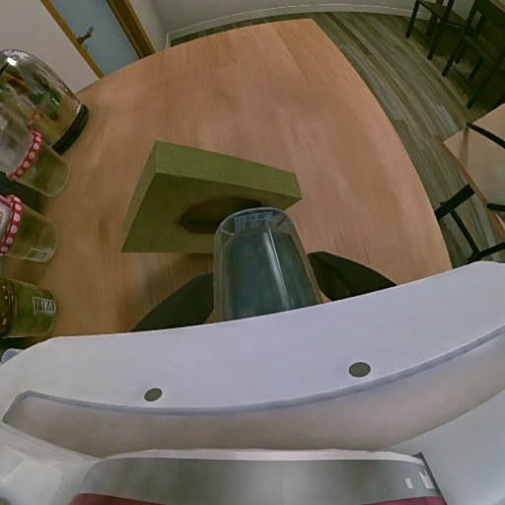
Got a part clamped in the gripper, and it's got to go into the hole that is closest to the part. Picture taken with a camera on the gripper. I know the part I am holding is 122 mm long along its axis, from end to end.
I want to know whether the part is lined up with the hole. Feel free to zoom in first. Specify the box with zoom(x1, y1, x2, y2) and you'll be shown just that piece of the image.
zoom(150, 150, 380, 380)
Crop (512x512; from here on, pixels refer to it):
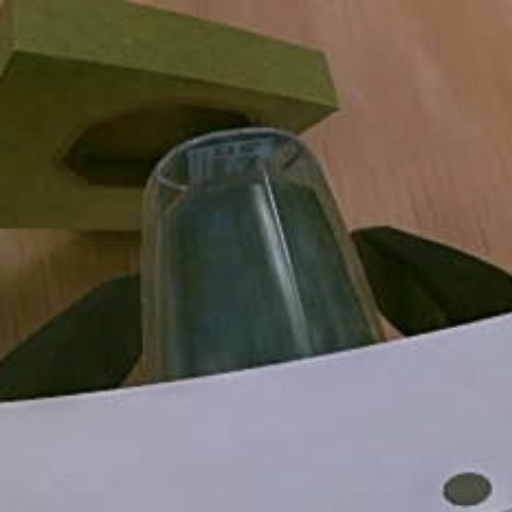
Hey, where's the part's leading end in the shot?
(227, 159)
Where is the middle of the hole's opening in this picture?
(160, 151)
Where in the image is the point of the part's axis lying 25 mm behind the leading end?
(243, 235)
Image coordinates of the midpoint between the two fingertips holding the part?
(251, 268)
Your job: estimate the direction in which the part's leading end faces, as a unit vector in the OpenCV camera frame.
[-0.19, -0.95, 0.25]
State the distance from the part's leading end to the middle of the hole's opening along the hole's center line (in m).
0.003
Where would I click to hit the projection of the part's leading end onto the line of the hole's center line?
(161, 159)
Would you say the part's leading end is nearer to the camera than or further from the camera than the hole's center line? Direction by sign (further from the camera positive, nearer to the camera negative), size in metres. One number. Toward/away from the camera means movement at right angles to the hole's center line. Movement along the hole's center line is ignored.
+0.009
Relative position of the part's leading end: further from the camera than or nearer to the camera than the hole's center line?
Further
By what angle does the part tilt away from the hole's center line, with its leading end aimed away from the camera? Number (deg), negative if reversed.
0
